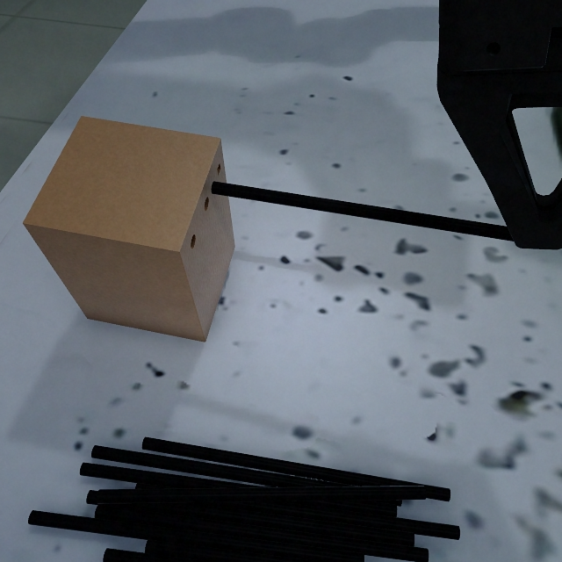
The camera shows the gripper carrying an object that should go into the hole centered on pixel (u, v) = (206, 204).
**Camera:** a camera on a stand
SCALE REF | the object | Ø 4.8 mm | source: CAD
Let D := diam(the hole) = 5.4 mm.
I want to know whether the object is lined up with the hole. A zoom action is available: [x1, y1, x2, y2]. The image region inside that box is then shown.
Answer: [190, 140, 300, 250]
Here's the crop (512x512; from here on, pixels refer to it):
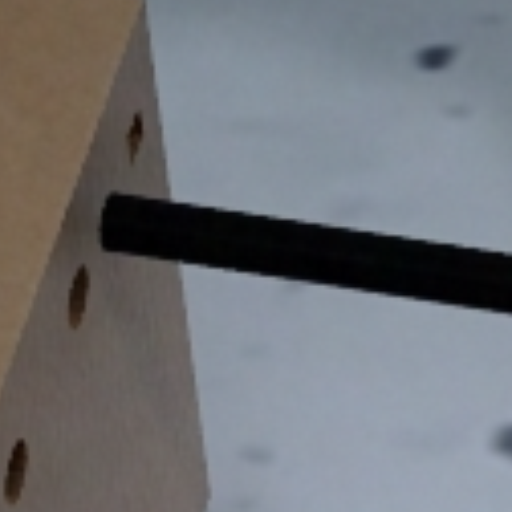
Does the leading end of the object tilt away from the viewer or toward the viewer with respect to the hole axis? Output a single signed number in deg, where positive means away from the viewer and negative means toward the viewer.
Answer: 3
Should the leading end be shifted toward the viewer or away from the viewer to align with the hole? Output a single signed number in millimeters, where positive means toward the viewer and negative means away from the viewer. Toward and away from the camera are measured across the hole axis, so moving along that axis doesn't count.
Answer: -1.9
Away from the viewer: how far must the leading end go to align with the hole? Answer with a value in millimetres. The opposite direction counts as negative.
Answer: 1.9
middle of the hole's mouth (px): [78, 297]
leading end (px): [109, 221]
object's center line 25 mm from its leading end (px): [407, 268]
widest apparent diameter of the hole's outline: 67 px
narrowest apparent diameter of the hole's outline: 17 px
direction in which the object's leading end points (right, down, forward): [-0.97, -0.18, 0.17]
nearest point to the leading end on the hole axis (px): [103, 302]
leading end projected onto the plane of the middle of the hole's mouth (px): [84, 217]
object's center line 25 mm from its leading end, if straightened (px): [409, 272]
